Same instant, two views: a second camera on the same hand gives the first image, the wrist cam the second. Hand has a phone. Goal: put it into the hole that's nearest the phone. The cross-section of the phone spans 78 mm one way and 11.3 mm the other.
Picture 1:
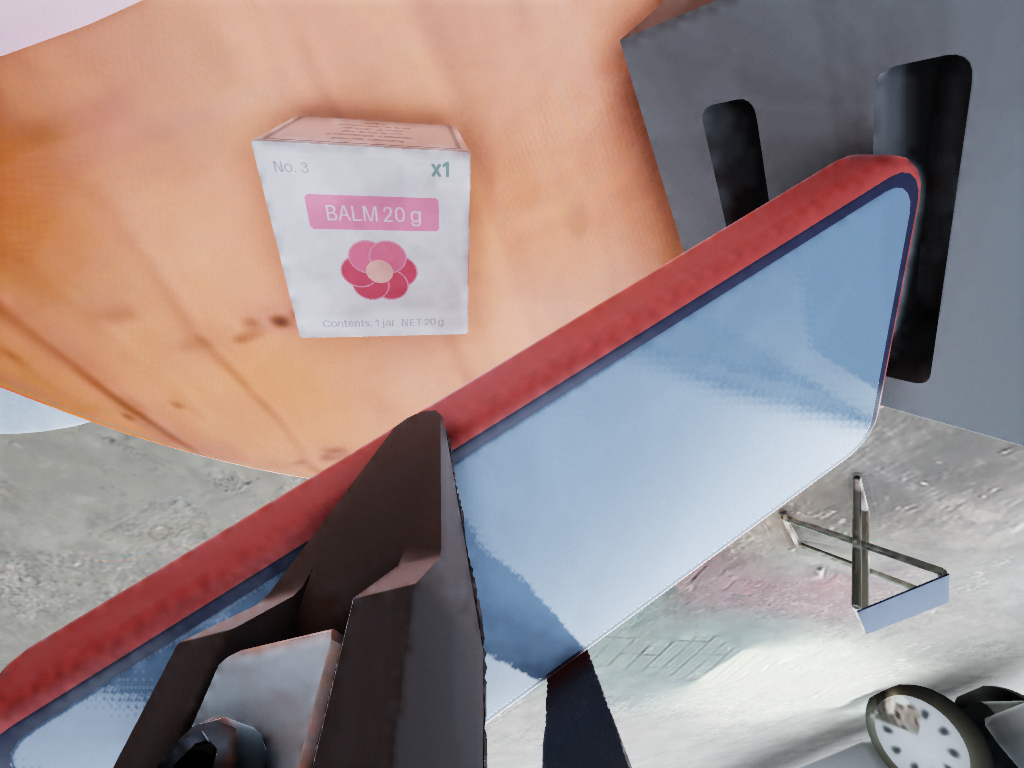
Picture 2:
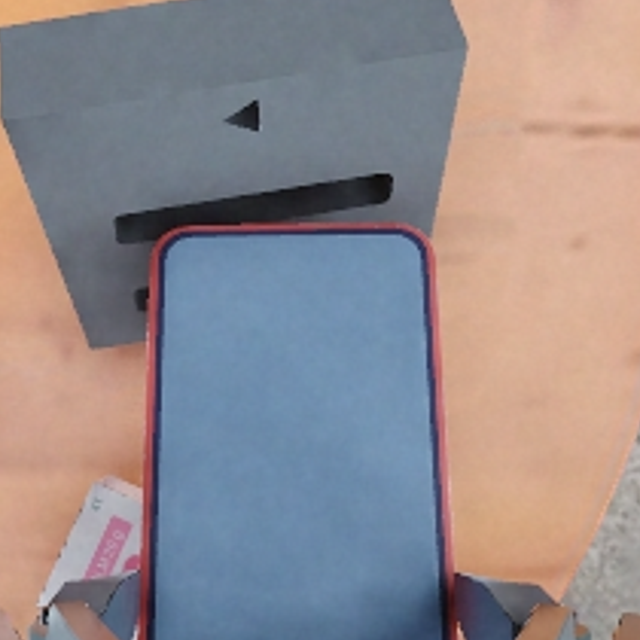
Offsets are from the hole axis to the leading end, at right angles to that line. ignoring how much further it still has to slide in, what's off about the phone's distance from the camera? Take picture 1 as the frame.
it's too far
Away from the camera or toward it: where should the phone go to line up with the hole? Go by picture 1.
Toward it
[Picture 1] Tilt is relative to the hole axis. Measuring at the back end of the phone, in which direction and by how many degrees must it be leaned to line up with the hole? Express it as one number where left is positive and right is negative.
-14°
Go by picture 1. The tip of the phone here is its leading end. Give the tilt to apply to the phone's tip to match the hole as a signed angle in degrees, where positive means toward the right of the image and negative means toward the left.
-14°
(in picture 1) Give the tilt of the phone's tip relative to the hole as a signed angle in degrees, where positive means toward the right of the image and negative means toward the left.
+14°
